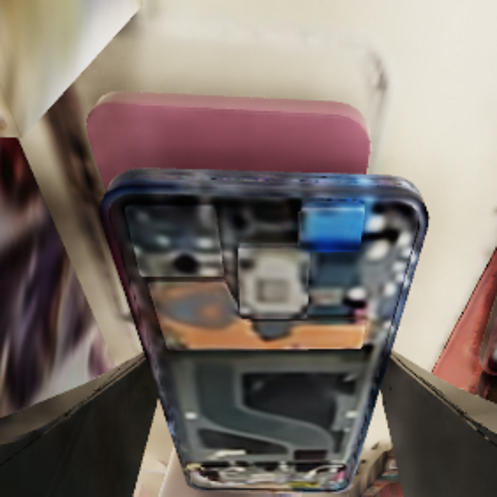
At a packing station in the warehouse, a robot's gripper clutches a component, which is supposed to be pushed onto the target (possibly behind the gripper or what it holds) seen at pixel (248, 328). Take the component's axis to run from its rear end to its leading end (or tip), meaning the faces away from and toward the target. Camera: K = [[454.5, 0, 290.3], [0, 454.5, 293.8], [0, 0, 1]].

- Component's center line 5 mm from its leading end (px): (269, 390)
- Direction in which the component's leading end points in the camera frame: [-0.02, -0.70, 0.71]
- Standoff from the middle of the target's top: 15.1 mm
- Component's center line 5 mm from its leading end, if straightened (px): (268, 390)
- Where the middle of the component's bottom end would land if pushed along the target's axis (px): (272, 342)
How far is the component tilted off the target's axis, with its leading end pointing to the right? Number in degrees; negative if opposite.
-4
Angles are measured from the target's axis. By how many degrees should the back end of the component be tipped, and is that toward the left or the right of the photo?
4°, toward the left.
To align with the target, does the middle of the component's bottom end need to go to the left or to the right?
Left
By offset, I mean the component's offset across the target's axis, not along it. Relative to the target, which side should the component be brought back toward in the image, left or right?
Left
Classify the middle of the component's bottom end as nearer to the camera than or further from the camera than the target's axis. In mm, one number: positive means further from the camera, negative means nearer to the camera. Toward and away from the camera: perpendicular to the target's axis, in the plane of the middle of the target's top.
7.0
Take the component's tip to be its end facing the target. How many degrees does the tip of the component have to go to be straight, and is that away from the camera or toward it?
3°, toward the camera
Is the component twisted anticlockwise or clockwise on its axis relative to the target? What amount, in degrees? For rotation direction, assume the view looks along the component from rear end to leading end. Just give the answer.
0 deg
